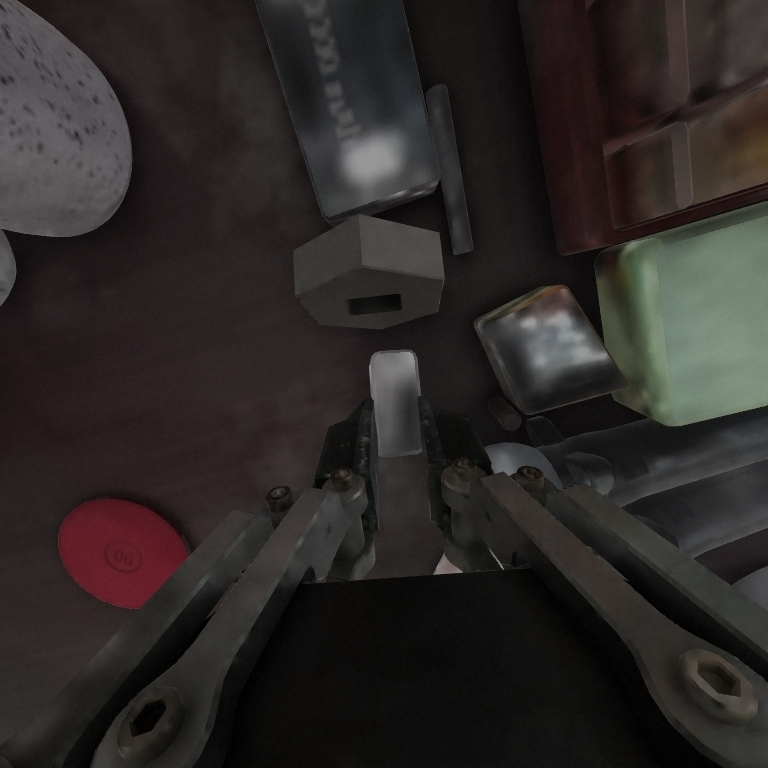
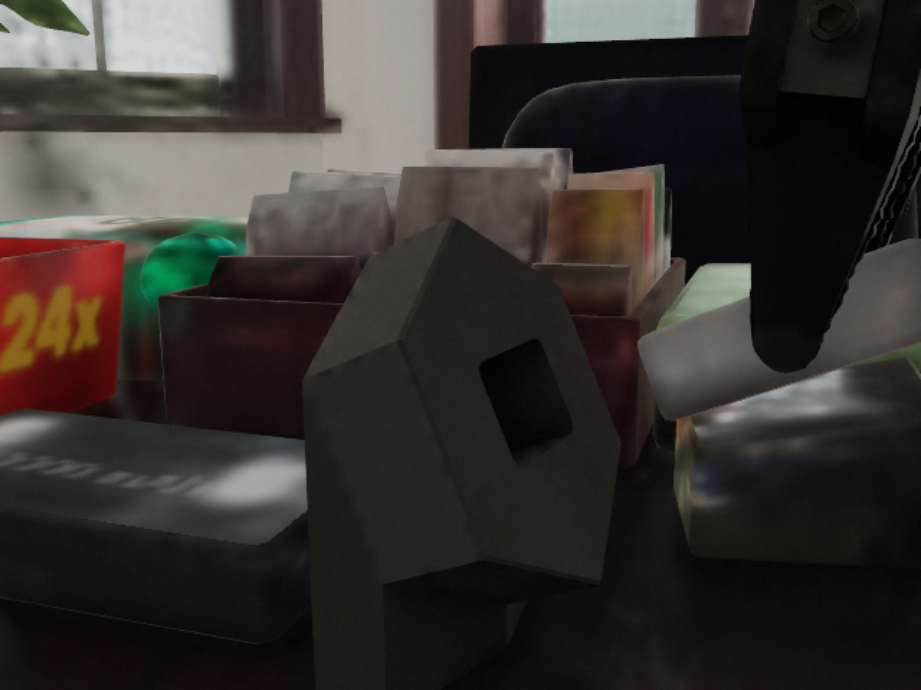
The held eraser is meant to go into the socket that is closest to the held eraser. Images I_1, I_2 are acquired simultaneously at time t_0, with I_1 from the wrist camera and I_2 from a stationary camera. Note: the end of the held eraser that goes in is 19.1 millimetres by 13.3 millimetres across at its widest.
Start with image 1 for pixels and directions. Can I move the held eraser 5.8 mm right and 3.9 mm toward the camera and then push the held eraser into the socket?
No. That move goes the wrong way. Roll the held eraser 10° counterclockwise, as seen from its tail end. Move the held eraser 5.8 mm left and 3.9 mm toward the camera. Then push it straight in.
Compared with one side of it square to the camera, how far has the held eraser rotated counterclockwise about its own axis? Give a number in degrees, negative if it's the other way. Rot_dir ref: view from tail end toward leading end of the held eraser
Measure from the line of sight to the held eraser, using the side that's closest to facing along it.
-8
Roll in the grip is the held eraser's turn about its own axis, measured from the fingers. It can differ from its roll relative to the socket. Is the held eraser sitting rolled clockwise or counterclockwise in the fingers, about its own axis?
clockwise
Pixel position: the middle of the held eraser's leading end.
x=391, y=353
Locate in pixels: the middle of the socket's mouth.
x=373, y=305
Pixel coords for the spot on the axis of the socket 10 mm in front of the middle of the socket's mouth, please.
x=375, y=328
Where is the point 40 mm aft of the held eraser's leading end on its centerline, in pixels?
x=400, y=450
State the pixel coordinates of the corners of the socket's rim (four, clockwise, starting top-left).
x=341, y=299, x=401, y=293, x=402, y=310, x=349, y=315
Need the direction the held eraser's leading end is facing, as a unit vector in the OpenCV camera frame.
[-0.08, -0.98, 0.18]
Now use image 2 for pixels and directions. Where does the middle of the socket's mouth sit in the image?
x=529, y=399
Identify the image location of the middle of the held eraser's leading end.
x=662, y=379
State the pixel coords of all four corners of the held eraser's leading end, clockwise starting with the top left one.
x=628, y=340, x=667, y=338, x=694, y=415, x=657, y=425
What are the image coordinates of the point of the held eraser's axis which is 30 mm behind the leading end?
x=857, y=312
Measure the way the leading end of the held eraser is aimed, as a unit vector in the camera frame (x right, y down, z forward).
[-0.79, 0.33, 0.52]
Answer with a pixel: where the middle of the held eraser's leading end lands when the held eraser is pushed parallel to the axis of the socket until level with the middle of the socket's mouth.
x=552, y=415
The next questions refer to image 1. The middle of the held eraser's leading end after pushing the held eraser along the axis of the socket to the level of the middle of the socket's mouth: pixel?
x=387, y=307
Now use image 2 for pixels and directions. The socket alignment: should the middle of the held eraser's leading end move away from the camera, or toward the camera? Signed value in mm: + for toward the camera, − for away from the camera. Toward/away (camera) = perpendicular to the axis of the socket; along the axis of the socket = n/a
+6.0
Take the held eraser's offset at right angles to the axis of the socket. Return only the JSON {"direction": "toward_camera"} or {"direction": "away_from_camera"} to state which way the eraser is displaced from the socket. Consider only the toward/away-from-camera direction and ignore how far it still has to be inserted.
{"direction": "away_from_camera"}
